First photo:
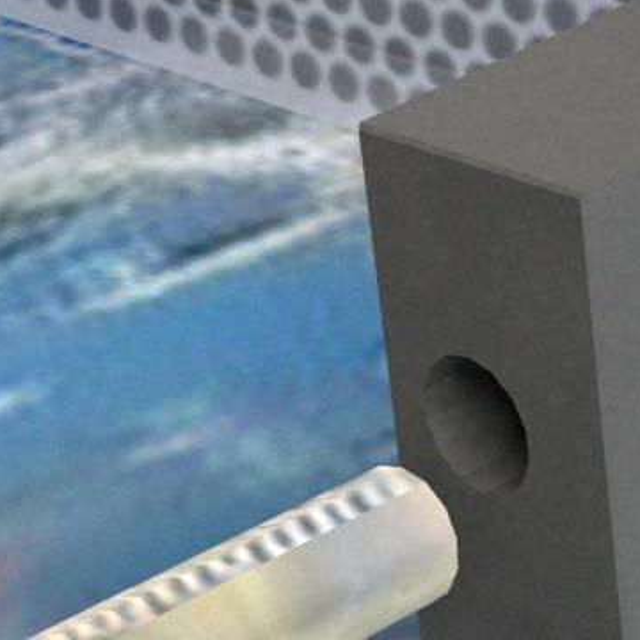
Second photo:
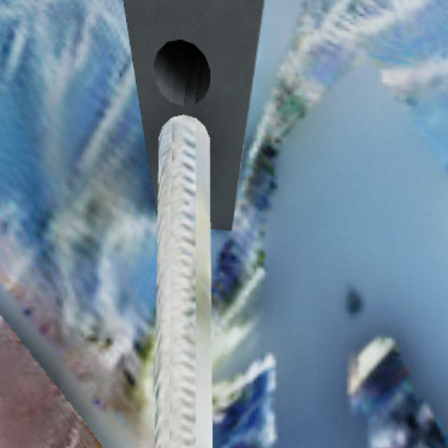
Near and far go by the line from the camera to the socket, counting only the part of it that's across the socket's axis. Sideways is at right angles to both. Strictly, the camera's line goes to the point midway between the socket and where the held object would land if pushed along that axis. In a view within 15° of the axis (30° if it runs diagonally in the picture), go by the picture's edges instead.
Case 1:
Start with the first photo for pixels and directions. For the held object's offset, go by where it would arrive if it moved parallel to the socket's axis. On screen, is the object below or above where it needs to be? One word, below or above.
below

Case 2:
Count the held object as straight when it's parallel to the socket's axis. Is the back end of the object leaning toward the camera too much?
Yes

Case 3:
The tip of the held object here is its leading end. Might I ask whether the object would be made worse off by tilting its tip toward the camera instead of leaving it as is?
No
